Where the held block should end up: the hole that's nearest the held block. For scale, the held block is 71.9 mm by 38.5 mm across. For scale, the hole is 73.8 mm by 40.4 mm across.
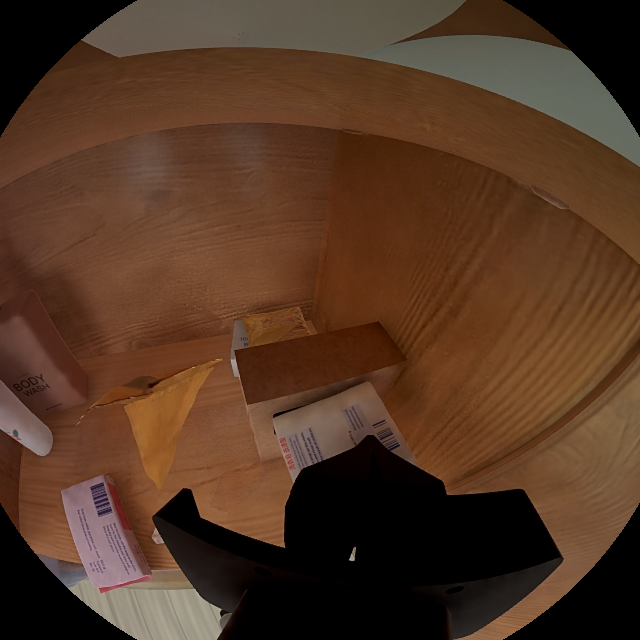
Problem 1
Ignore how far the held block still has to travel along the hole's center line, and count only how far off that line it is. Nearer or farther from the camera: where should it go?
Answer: farther
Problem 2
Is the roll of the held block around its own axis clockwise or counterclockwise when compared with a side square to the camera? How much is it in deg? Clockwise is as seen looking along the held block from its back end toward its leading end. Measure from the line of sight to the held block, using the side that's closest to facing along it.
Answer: 5° clockwise
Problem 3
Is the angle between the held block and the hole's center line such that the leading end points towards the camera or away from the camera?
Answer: Away
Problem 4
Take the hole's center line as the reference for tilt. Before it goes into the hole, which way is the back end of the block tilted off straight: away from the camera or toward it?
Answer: The back end is tilted 2° toward the camera.
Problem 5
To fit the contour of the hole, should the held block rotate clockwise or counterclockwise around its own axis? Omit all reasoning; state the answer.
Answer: Clockwise
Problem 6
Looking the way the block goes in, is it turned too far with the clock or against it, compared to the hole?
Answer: Against it
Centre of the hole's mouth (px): [320, 412]
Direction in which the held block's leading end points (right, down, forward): [-0.37, -0.64, 0.68]
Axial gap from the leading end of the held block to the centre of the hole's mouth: 3 mm
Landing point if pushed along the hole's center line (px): [321, 406]
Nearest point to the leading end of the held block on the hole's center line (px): [321, 415]
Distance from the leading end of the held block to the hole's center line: 11 mm
